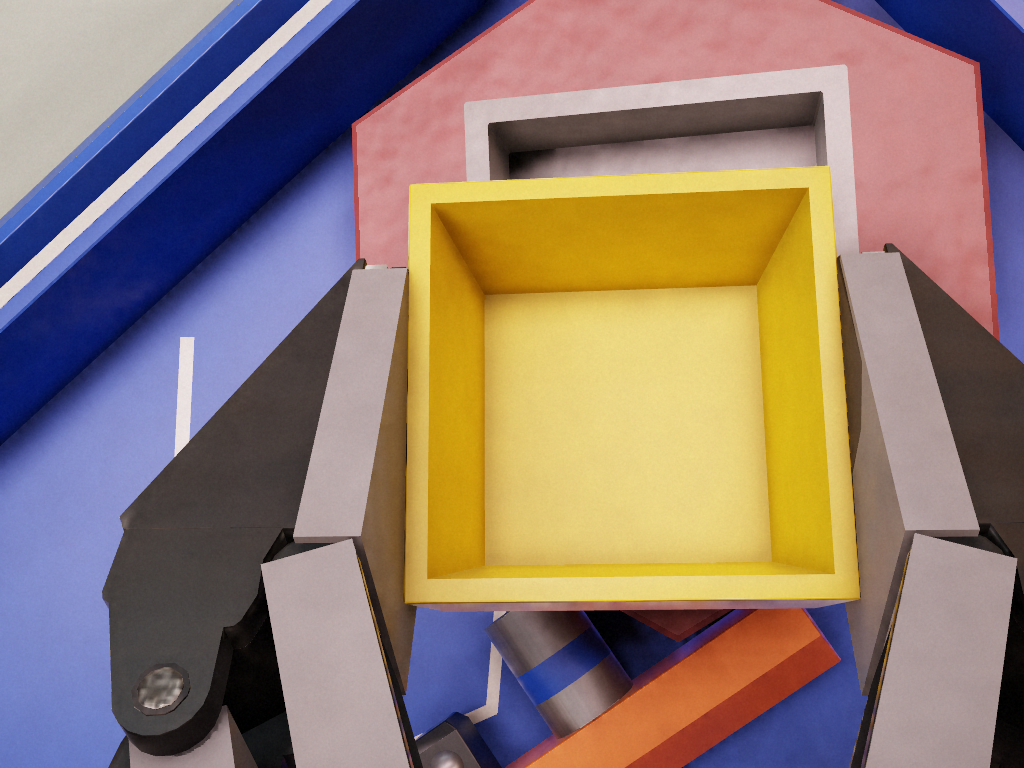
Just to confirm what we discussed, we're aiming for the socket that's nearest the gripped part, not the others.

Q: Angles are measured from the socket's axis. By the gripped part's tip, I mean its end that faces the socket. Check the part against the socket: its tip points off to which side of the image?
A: Left

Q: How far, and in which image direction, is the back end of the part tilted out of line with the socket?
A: 4.9° to the right

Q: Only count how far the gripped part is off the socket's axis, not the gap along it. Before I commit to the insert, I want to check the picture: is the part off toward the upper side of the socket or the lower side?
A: It's off toward the lower side in the picture.

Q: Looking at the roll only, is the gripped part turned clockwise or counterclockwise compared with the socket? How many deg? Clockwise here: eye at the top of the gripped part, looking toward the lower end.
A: Clockwise, 0.7 degrees

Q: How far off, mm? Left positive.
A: 4 mm

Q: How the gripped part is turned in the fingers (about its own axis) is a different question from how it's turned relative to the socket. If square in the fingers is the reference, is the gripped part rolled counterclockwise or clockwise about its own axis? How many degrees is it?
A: Counterclockwise, 0.3 degrees

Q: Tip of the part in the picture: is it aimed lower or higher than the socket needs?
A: lower

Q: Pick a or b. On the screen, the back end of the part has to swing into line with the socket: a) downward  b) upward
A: a

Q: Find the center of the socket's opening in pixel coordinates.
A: [659, 272]

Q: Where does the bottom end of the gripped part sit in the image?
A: [622, 427]

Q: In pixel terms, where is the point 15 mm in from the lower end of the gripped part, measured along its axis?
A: [622, 404]

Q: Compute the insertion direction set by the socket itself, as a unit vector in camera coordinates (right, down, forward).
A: [0.18, 0.07, 0.98]

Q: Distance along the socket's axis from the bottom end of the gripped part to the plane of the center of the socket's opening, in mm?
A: Unclear when looking along the axis: about 2 to 20 mm. A side view would help.

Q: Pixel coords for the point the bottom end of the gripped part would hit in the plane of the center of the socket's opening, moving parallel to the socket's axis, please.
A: [632, 431]
